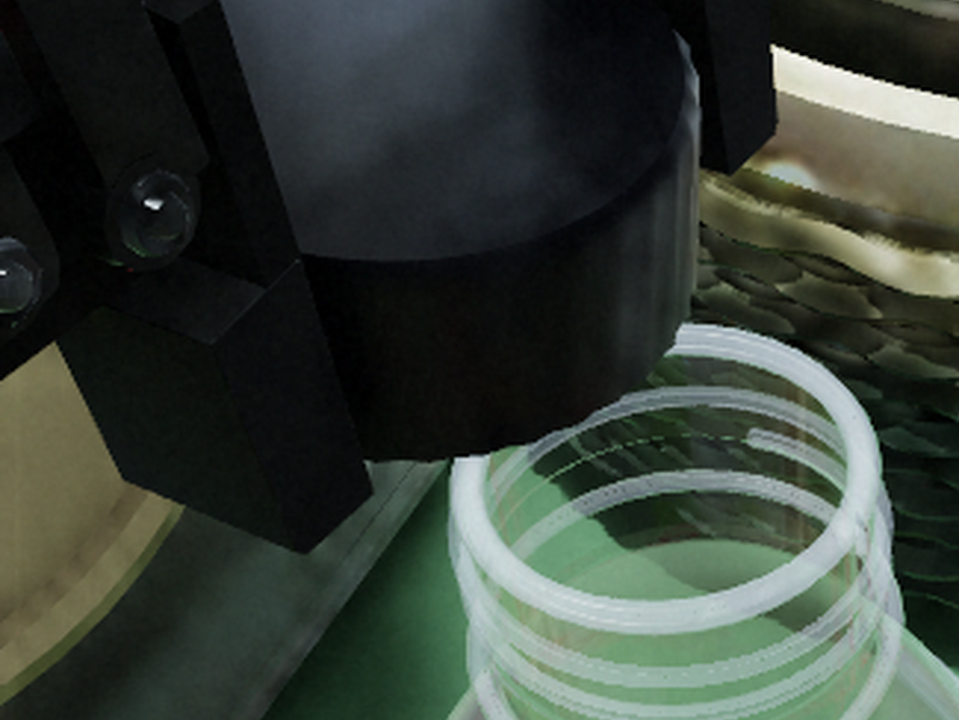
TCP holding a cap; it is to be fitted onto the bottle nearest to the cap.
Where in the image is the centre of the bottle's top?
(667, 460)
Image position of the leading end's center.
(420, 259)
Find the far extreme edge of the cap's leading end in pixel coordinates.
(398, 85)
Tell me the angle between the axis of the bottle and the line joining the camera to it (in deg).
45.1°
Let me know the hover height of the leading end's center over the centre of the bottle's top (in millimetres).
17 mm
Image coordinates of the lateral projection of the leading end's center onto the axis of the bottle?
(647, 300)
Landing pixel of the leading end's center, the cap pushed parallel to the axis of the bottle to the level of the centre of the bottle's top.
(455, 420)
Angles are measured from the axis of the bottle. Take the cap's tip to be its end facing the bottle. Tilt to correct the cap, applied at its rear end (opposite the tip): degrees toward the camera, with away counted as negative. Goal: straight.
-4.0°
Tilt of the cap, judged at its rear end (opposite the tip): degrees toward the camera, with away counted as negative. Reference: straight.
4.0°
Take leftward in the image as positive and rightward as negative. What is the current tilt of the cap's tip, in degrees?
4.6°
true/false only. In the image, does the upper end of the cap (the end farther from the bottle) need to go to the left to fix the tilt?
true
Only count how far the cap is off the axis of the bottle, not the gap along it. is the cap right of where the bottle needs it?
no
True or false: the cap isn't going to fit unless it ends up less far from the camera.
True
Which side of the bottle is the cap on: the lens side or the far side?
the far side
